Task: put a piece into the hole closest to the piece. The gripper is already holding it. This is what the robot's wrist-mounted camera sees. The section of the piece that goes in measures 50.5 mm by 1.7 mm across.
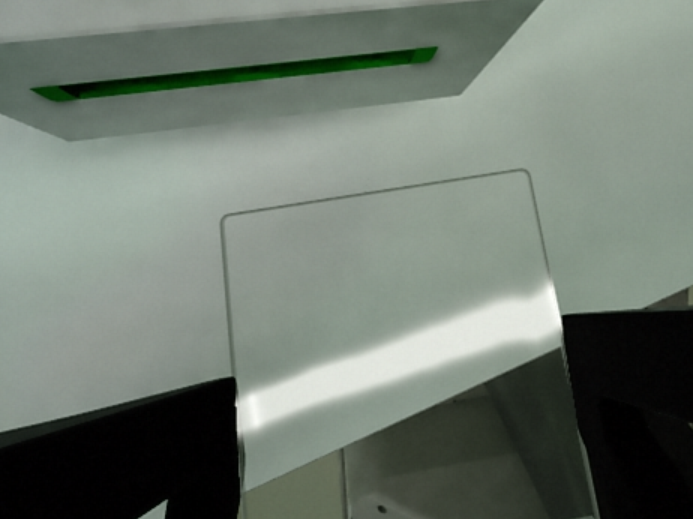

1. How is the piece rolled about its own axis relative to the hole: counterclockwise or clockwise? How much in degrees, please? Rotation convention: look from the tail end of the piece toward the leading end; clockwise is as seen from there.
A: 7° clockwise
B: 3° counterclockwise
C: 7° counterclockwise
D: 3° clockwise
C
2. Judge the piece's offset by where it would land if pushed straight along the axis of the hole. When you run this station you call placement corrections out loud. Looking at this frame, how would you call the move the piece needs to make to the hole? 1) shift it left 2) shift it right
1
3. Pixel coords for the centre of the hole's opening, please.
[249, 73]
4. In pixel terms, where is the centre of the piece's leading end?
[376, 190]
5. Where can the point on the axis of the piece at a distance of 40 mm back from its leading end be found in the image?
[414, 462]
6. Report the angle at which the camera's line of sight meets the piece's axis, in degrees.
85°
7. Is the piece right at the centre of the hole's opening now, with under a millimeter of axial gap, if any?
No
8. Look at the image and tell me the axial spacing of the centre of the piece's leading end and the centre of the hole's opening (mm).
22.5 mm
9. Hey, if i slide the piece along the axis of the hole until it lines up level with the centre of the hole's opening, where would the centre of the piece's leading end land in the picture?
[357, 59]
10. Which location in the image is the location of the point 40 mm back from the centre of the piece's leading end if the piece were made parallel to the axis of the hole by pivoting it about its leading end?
[414, 462]
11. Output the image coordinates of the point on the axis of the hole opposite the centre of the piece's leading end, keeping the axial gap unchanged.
[262, 208]
